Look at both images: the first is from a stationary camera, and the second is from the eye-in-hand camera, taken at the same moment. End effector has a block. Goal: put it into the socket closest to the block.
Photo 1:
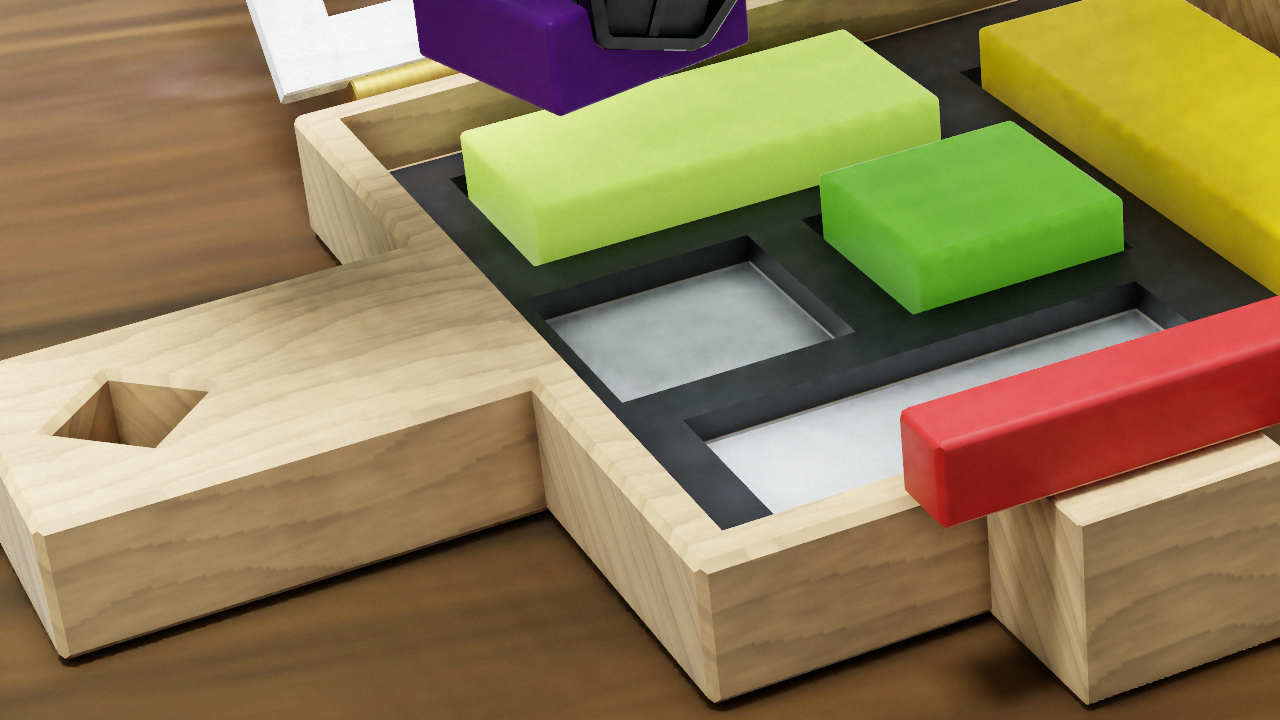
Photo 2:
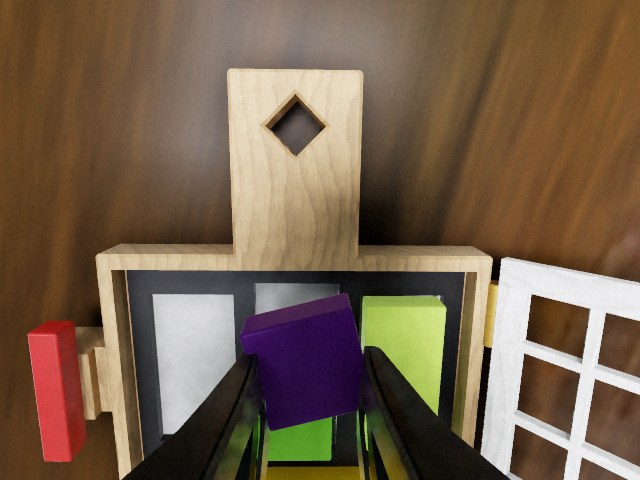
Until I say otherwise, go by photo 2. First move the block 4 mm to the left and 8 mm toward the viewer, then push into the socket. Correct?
No. That move goes the wrong way. Turn the block 15 deg clockwise, as seen from its rear end. Shift the block 4 mm to the left and 8 mm away from the viewer. Then guide it straight in.
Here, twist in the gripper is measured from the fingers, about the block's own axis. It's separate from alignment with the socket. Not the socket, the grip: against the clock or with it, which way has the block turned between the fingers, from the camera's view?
against
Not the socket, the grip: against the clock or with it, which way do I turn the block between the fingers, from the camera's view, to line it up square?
with
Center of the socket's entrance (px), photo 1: (687, 315)
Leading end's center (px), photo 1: (583, 50)
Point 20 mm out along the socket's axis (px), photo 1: (671, 162)
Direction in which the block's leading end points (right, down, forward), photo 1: [0.09, 0.88, 0.46]
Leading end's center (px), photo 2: (308, 350)
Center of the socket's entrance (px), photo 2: (296, 323)
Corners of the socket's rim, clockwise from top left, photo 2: (253, 283), (339, 283), (338, 361), (255, 361)
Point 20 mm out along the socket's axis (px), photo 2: (294, 350)
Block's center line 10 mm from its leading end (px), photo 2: (309, 370)
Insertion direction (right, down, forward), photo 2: [-0.02, -0.21, 0.98]
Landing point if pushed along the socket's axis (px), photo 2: (310, 303)
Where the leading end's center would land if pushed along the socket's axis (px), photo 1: (614, 316)
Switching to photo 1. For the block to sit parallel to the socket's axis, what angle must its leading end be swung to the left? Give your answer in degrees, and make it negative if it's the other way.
-1
